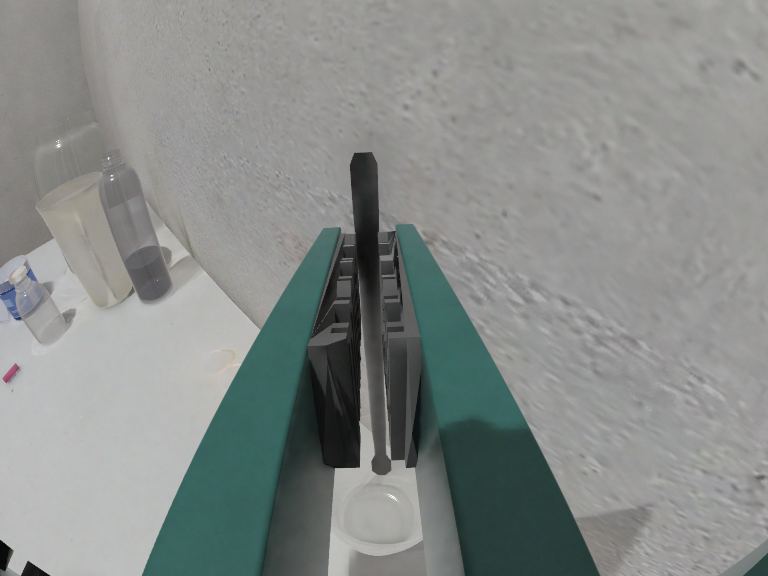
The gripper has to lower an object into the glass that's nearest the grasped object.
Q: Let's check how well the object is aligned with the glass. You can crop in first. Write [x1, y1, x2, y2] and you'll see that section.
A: [280, 336, 520, 576]
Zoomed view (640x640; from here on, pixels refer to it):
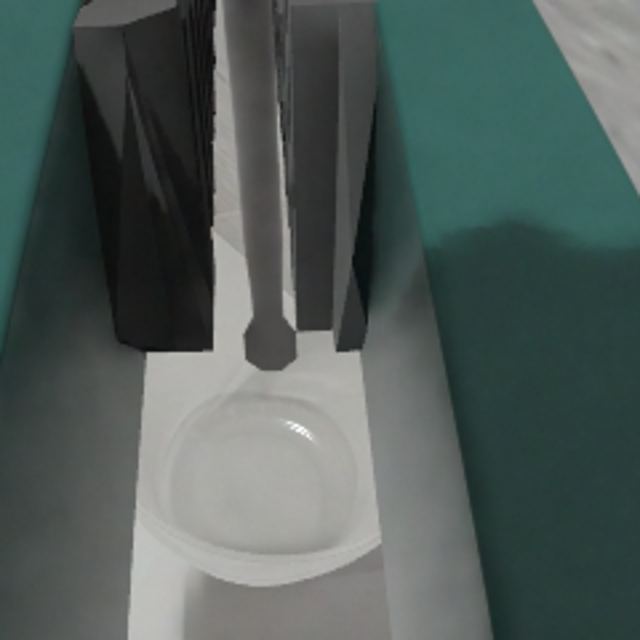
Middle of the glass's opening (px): (278, 373)
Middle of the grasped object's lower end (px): (272, 369)
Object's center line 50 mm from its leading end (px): (260, 198)
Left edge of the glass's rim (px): (89, 350)
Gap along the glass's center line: 2.2 mm
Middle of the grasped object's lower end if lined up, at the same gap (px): (278, 369)
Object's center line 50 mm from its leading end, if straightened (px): (283, 239)
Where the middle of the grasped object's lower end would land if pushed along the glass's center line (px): (271, 373)
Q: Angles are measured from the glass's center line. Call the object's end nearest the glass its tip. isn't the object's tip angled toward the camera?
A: yes
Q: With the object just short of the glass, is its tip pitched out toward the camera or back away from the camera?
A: Out toward the camera
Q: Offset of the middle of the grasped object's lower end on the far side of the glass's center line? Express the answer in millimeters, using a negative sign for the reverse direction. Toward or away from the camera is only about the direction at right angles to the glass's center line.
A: -0.1
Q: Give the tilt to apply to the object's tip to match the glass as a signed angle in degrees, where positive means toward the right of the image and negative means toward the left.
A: -4°
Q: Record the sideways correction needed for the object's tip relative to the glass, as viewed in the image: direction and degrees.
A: Left, 4°
